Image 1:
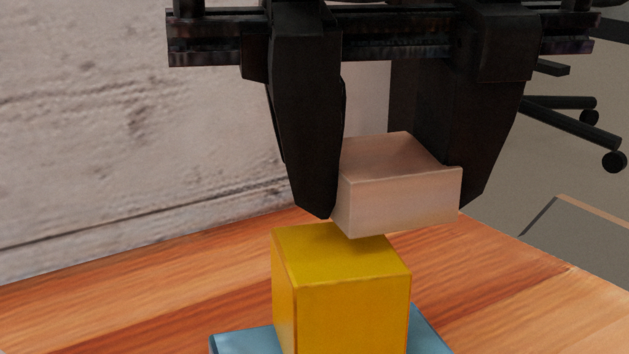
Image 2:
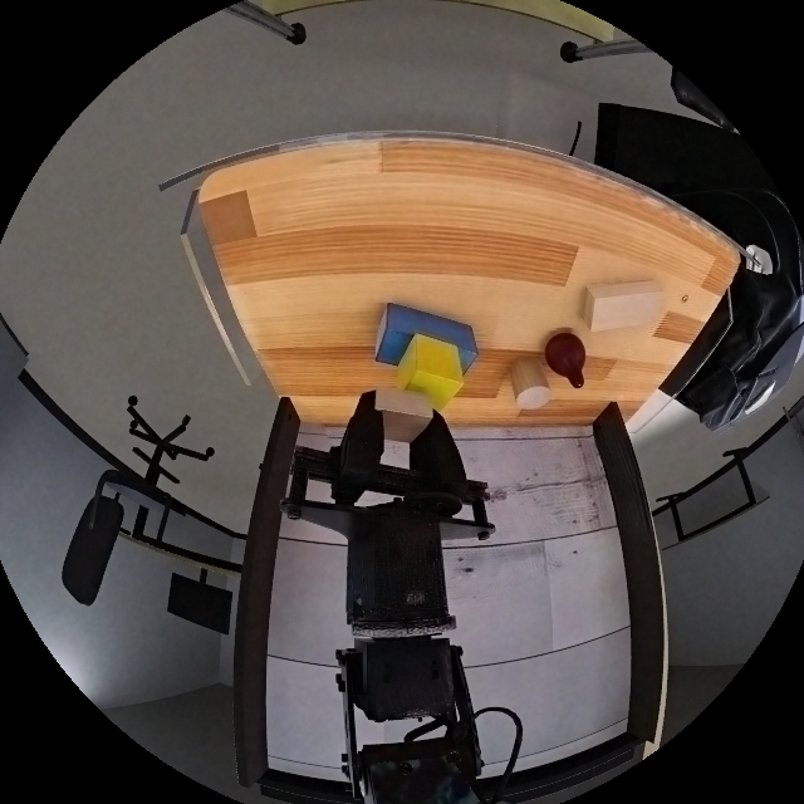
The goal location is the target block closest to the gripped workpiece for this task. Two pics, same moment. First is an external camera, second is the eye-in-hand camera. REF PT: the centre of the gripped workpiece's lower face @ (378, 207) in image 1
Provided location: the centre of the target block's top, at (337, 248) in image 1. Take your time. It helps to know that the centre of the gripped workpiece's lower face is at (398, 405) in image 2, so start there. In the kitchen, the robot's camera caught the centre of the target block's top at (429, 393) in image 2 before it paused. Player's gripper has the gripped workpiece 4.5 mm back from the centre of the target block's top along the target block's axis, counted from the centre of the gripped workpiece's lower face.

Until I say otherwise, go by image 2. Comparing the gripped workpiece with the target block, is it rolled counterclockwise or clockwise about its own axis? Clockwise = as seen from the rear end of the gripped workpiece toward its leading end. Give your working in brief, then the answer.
Across its leading end, its midline runs from (372, 400) to (423, 409)
Matched to the target block, that would run from (373, 399) to (422, 411)
So it's rolled about 7° counterclockwise
So: counterclockwise
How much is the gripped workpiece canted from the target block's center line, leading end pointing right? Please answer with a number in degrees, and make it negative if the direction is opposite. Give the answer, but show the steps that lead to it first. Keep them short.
Leading end at (398, 405)
10 mm back along its center line: (397, 420)
If it were straight, that would be at (398, 420)
The difference has a component of 0.2 px left
At about 1.87 px/mm, that's 0.2 / 1.87 = 0.1 mm
Its rear end leans asin(0.1 / 10) = 1° that way, so its leading end points right
So: 1
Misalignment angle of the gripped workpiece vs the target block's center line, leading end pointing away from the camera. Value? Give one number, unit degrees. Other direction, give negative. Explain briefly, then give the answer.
If it were straight, the gripped workpiece would be seen about 54° from end-on
It's seen about 55° from end-on
Its rear end leans 55 - 54 = 1° away from the camera, so its leading end points towards the camera
So: -1
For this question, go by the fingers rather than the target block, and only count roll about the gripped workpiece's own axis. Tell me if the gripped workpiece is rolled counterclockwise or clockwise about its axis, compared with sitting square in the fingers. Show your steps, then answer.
Across its leading end, its midline runs from (372, 400) to (423, 409)
Square in the fingers, that would run from (373, 398) to (422, 411)
So it's rolled about 9° counterclockwise
So: counterclockwise
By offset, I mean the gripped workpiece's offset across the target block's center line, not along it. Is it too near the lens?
No
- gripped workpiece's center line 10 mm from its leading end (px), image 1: (380, 171)
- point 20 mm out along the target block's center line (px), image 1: (339, 172)
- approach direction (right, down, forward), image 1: [-0.01, 0.92, 0.39]
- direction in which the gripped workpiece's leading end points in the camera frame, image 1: [-0.01, 0.93, 0.38]
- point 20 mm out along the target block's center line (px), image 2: (431, 424)
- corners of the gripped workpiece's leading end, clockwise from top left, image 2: (377, 384), (432, 394), (416, 422), (368, 415)
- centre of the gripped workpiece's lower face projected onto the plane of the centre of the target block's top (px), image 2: (398, 398)
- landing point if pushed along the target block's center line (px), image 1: (377, 222)
